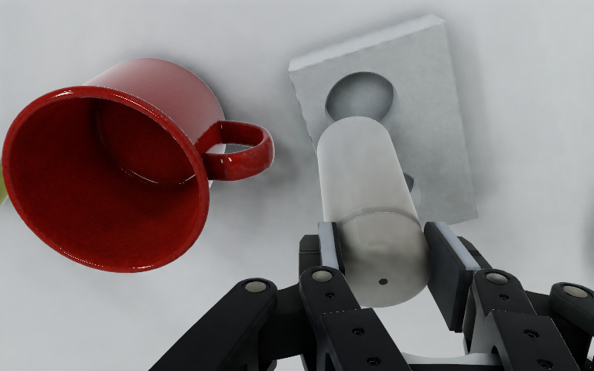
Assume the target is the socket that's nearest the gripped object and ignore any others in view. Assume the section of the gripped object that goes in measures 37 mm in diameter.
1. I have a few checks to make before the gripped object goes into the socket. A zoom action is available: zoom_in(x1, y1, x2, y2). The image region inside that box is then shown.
zoom_in(130, 30, 430, 330)
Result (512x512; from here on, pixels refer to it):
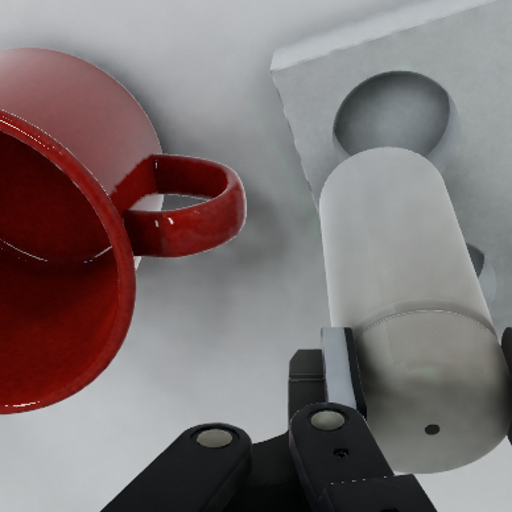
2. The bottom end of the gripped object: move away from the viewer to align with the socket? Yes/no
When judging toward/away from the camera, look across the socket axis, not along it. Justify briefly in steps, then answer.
Leading end at (381, 198), socket at (395, 134)
Gap along the axis ≈ 11.5 mm
Pushed straight in, it lands at (378, 183)
Its miss has a component of 44.3 px away from the viewer
Scale that way ≈ 3.11 px/mm
Offset = 44.3 / 3.11 = 14.2 mm
Answer: no
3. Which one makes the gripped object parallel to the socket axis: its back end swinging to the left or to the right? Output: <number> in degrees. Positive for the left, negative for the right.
0
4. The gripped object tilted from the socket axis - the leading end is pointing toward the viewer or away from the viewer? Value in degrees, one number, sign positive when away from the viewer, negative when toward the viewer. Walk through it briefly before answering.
If it were straight, the gripped object would be seen about 23° from end-on
It's seen about 34° from end-on
Its back end leans 34 - 23 = 11° away from the viewer, so its leading end points toward the viewer
Answer: -11
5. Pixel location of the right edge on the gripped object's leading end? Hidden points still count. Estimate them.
(442, 183)
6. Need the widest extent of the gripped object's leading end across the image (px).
124 px
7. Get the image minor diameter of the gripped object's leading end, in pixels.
101 px
